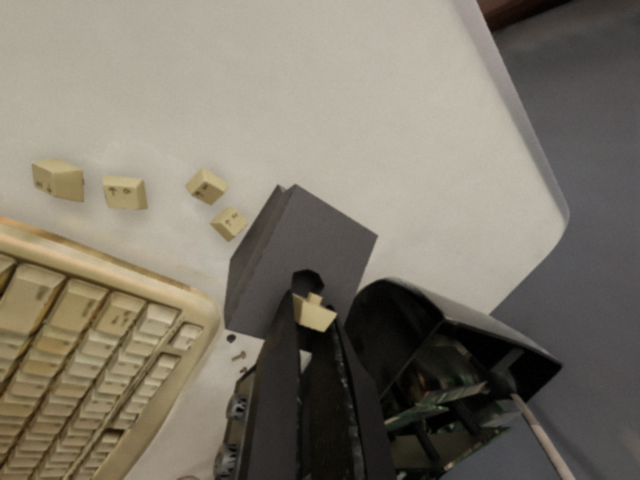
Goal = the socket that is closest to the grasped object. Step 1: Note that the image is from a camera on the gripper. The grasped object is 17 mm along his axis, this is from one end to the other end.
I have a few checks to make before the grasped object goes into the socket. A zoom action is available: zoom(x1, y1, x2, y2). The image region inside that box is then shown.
zoom(240, 240, 360, 360)
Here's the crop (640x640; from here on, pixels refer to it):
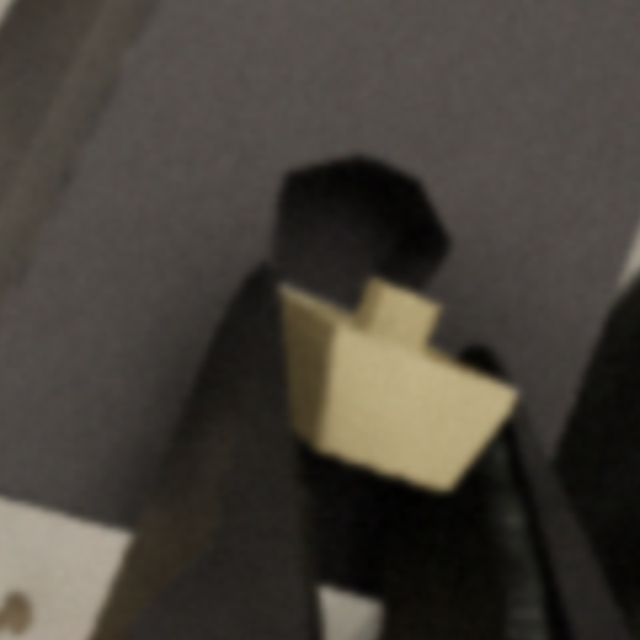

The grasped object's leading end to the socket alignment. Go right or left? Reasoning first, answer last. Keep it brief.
Leading end at (337, 339), socket at (360, 238)
Gap along the axis ≈ 2.8 mm
Pushed straight in, it lands at (326, 331)
Its miss has a component of 34.2 px left
Scale that way ≈ 10.27 px/mm
Offset = 34.2 / 10.27 = 3.3 mm
So: Right

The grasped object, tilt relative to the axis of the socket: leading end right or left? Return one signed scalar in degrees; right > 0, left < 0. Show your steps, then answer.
Leading end at (337, 339)
10 mm back along its center line: (383, 370)
If it were straight, that would be at (381, 373)
The difference has a component of 1.6 px right
At about 11.48 px/mm, that's 1.6 / 11.48 = 0.1 mm
Its rear end leans asin(0.1 / 10) = 1° that way, so its leading end points left
So: -1

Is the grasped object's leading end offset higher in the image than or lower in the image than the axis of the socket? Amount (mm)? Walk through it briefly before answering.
Leading end at (337, 339), socket at (360, 238)
Gap along the axis ≈ 2.8 mm
Pushed straight in, it lands at (326, 331)
Its miss has a component of 89.0 px down in the image
Scale that way ≈ 10.9 px/mm
Offset = 89.0 / 10.9 = 8.2 mm
So: Lower, 8.2 mm

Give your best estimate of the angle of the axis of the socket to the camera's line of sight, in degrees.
25 degrees

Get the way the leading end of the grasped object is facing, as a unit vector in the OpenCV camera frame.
[-0.44, 0.01, 0.90]
